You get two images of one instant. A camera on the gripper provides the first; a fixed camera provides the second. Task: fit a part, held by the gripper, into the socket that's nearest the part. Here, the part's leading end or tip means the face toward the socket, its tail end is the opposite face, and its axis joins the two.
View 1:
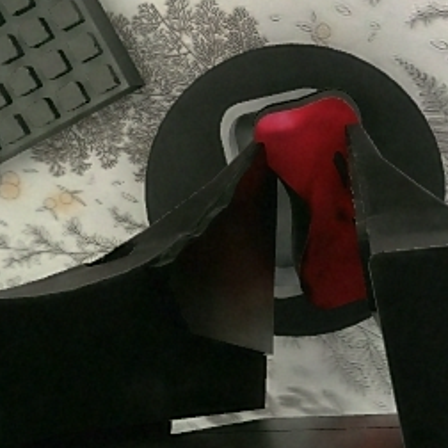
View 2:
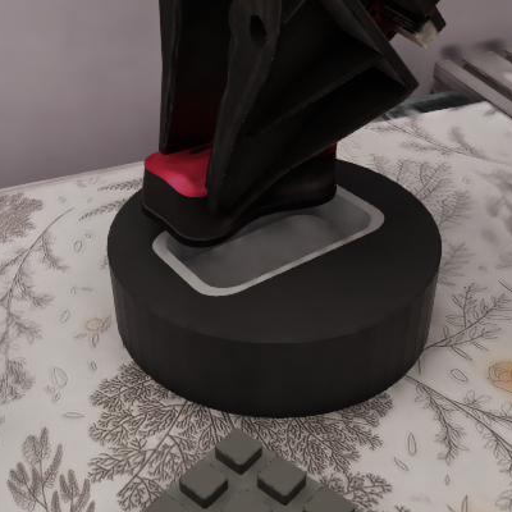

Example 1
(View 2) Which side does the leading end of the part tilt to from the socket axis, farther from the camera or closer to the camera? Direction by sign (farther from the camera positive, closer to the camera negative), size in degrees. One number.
-2
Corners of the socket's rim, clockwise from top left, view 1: (222, 118), (324, 95), (363, 270), (264, 291)
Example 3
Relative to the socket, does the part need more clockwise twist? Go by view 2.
Yes.
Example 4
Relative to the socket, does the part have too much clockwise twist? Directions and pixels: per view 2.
No.
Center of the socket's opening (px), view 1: (293, 195)
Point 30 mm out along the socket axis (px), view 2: (268, 164)
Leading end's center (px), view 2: (238, 200)
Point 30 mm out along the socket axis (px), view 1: (293, 222)
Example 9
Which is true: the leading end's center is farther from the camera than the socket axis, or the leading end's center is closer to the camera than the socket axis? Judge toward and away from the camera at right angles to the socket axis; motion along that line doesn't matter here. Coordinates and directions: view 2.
Farther
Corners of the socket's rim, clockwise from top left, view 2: (155, 238), (308, 175), (382, 221), (218, 296)
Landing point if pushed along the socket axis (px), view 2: (239, 218)
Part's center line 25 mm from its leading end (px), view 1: (328, 212)
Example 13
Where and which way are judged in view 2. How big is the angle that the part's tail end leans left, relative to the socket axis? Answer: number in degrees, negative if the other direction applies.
-5
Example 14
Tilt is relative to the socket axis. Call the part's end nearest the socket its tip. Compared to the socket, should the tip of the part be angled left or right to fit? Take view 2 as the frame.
Right.
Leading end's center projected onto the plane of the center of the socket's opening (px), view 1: (322, 179)
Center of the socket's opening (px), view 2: (267, 230)
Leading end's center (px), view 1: (324, 185)
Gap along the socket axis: 8.6 mm
